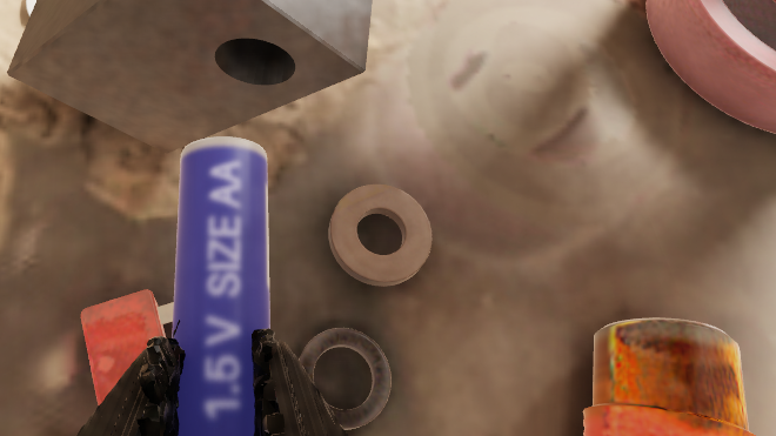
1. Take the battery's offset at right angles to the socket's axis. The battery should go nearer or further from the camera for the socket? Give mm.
Further, 1.7 mm.
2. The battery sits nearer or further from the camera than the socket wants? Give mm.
Nearer, 1.7 mm.
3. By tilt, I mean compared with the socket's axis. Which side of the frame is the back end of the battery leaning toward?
Right
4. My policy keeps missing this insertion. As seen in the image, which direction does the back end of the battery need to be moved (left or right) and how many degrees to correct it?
Left, 9.9 degrees
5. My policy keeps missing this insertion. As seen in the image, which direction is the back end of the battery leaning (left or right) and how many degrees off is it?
Right, 9.9 degrees
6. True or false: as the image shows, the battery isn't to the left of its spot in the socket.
False
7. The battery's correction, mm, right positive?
2.5 mm
